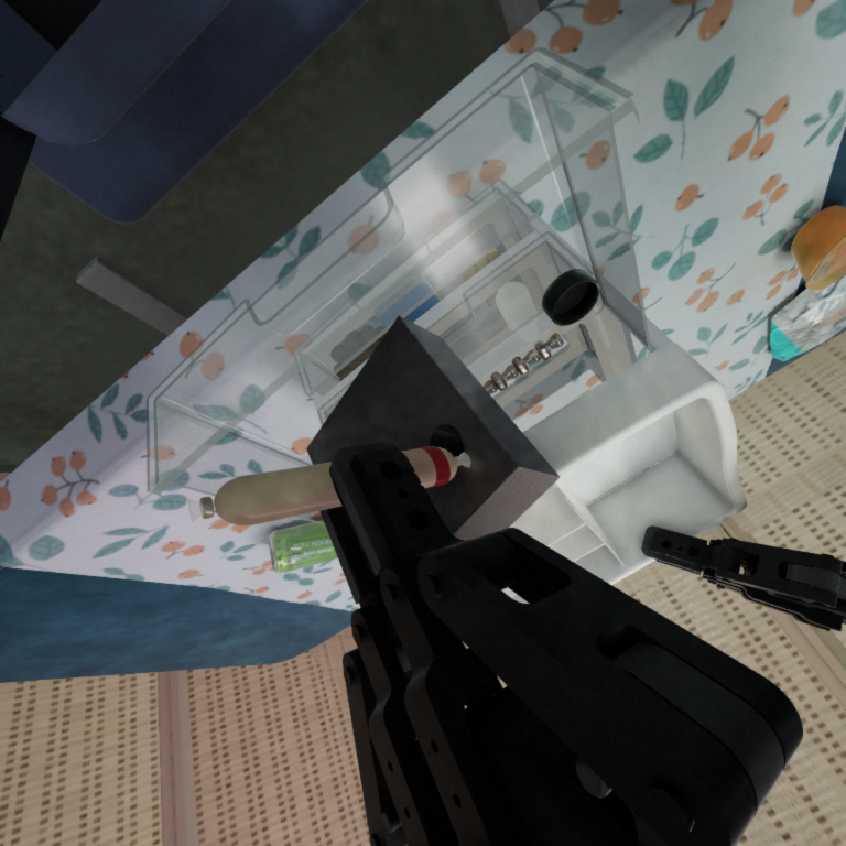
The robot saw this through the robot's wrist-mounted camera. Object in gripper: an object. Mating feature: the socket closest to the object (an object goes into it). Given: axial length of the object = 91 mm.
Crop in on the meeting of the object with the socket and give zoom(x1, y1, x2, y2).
zoom(370, 340, 550, 520)
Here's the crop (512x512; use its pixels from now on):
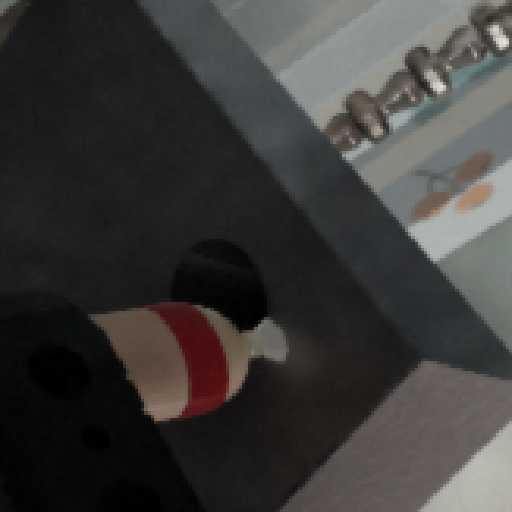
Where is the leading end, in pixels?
x=273, y=339
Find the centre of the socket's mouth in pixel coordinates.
x=216, y=303
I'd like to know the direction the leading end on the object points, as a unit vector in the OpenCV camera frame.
[0.82, -0.09, 0.56]
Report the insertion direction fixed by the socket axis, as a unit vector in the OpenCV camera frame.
[0.68, 0.20, 0.70]
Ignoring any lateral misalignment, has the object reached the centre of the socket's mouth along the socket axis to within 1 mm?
Yes
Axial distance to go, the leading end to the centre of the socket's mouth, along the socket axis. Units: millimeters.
1.0 mm
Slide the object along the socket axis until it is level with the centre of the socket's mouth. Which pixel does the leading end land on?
x=277, y=340
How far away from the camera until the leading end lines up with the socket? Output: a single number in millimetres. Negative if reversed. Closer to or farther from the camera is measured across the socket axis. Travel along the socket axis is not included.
11.9
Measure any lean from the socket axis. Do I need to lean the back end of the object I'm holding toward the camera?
Yes.
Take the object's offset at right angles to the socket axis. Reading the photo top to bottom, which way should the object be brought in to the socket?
Toward the top
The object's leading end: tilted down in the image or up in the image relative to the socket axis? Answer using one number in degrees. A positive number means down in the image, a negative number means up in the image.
-18
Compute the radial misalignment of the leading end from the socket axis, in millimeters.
12.2
